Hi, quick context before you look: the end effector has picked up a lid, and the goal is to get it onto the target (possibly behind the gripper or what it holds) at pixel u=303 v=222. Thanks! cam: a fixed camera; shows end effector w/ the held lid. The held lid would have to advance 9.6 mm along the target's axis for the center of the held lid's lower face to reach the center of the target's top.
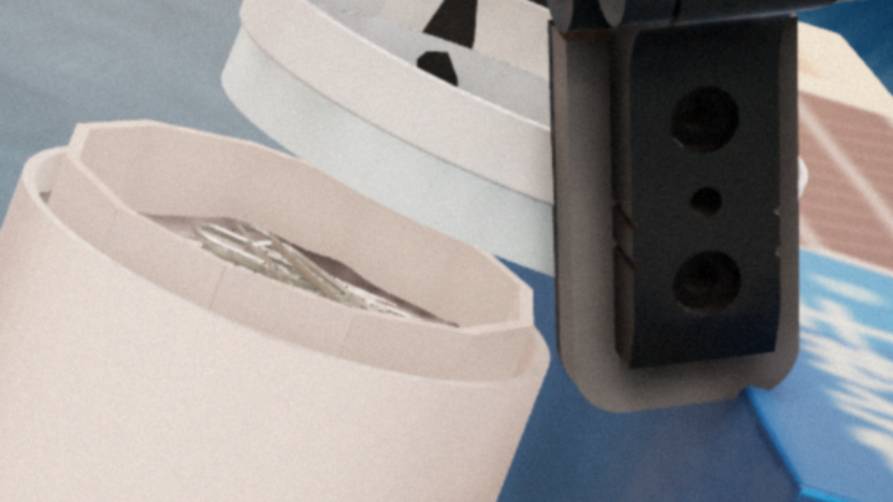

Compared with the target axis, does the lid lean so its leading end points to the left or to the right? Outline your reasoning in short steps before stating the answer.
Leading end at (485, 181)
10 mm back along its center line: (523, 91)
If it were straight, that would be at (520, 90)
The difference has a component of 3.4 px to the right
At about 10.04 px/mm, that's 3.4 / 10.04 = 0.3 mm
Its tail end leans asin(0.3 / 10) = 2° that way, so its leading end points to the left
So: Left

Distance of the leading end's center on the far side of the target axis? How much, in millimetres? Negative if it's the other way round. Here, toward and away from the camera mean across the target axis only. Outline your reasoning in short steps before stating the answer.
Leading end at (485, 181), target at (303, 222)
Gap along the axis ≈ 9.6 mm
Pushed straight on, it lands at (451, 267)
Its miss has a component of 11.7 px further from the camera
Scale that way ≈ 2.53 px/mm
Offset = 11.7 / 2.53 = 4.6 mm
So: 4.6

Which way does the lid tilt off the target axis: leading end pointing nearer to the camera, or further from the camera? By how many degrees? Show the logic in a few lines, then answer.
Leading end at (485, 181)
10 mm back along its center line: (523, 91)
If it were straight, that would be at (520, 90)
The difference has a component of 0.4 px further from the camera
At about 2.14 px/mm, that's 0.4 / 2.14 = 0.2 mm
Its tail end leans asin(0.2 / 10) = 1° that way, so its leading end points nearer to the camera
So: Nearer, 1°
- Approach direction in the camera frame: [-0.34, 0.90, 0.26]
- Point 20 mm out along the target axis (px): (372, 39)
